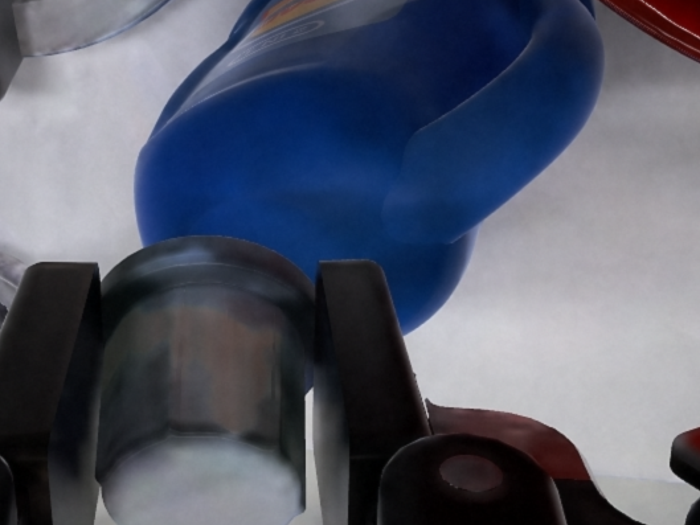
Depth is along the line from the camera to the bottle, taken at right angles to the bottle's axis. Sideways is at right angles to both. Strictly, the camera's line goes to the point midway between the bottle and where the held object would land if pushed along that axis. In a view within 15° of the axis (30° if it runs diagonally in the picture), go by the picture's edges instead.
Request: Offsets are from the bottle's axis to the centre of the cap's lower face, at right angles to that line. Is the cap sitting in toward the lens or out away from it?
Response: in

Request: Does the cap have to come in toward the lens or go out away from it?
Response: out

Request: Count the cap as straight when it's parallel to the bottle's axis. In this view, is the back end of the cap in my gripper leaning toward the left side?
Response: No

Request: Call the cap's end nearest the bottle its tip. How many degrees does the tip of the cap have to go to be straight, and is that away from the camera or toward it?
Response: 2°, away from the camera

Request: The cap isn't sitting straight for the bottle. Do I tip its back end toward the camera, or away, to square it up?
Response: Toward
